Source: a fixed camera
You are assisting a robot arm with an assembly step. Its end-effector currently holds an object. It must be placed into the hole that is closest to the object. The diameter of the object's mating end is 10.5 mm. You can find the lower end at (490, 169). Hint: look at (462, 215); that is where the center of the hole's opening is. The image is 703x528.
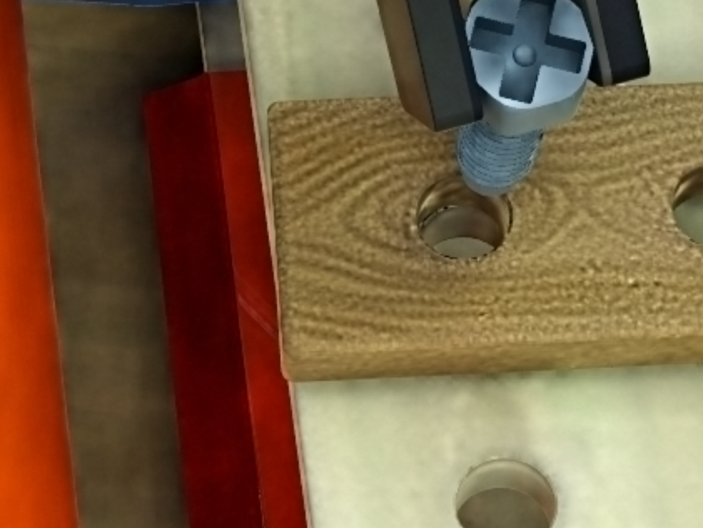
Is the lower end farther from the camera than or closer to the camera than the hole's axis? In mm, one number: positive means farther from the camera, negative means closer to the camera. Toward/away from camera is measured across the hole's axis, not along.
5
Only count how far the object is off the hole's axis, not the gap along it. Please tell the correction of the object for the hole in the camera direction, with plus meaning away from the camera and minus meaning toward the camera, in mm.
-5 mm
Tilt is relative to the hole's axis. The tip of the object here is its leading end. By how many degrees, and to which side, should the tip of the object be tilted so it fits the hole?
3° to the right
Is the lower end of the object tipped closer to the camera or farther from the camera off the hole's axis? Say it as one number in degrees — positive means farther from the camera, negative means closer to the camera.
10
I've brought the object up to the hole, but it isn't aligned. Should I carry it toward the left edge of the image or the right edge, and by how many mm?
The left edge, 3 mm
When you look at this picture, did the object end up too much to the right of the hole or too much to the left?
right
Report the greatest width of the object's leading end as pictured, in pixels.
60
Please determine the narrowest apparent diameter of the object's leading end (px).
56
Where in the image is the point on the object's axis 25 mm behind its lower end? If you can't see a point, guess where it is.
(507, 112)
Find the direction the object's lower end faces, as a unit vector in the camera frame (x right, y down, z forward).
[-0.06, 0.24, 0.97]
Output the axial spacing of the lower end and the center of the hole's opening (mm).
5
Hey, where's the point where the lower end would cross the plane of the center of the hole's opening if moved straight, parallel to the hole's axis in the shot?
(488, 184)
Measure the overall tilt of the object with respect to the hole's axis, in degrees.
10
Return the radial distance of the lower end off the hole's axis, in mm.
6
